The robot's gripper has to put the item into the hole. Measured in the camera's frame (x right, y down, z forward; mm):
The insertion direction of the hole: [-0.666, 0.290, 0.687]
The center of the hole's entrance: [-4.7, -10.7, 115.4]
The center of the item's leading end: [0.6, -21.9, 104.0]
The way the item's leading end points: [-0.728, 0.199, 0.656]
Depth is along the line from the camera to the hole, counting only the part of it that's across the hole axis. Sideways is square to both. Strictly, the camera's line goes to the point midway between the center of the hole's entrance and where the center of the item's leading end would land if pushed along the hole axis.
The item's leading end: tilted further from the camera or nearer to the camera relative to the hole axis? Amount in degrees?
nearer, 1°
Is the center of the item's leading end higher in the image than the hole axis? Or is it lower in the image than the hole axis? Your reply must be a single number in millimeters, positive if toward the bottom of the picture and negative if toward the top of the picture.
-8.3
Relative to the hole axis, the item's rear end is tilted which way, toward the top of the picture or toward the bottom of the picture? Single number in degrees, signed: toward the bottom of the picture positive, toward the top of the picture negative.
+7
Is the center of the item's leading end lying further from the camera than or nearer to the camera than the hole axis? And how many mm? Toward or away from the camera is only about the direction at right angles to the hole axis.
nearer, 0.2 mm
